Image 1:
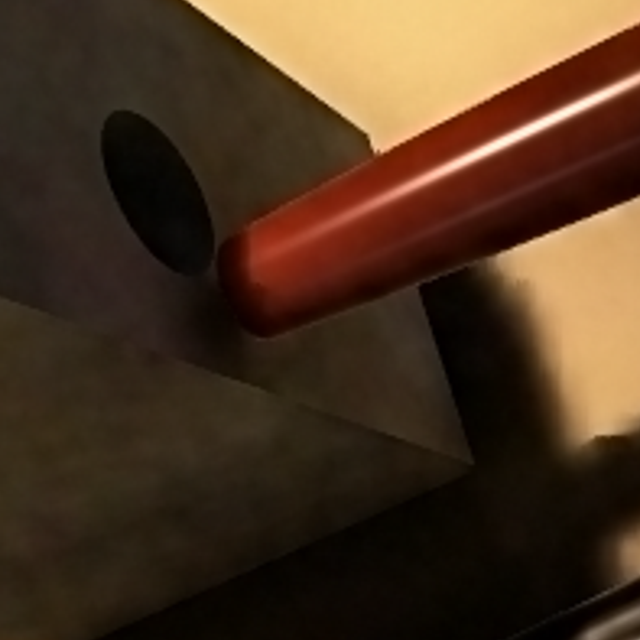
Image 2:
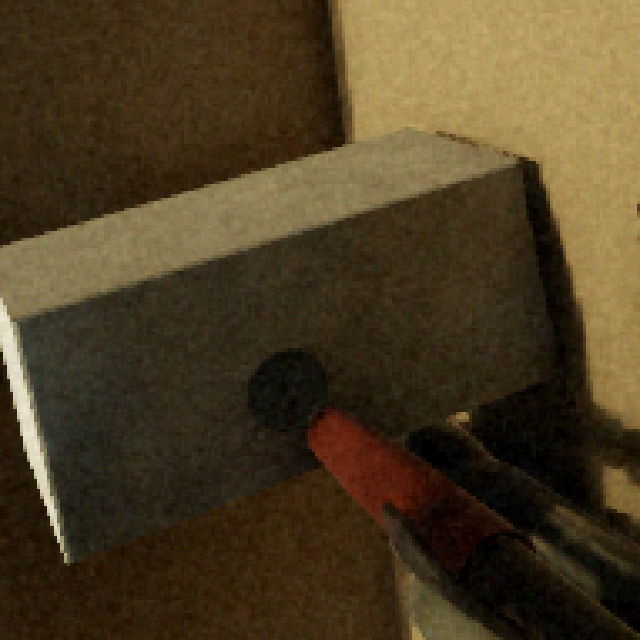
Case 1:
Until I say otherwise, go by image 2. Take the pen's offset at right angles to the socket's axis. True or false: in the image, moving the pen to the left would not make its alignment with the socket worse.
True
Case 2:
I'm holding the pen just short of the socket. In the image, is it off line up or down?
down
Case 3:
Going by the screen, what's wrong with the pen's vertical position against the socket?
It's low
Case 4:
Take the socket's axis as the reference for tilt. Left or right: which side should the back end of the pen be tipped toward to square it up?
Left
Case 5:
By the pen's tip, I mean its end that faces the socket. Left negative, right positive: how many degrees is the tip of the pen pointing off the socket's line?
-3°
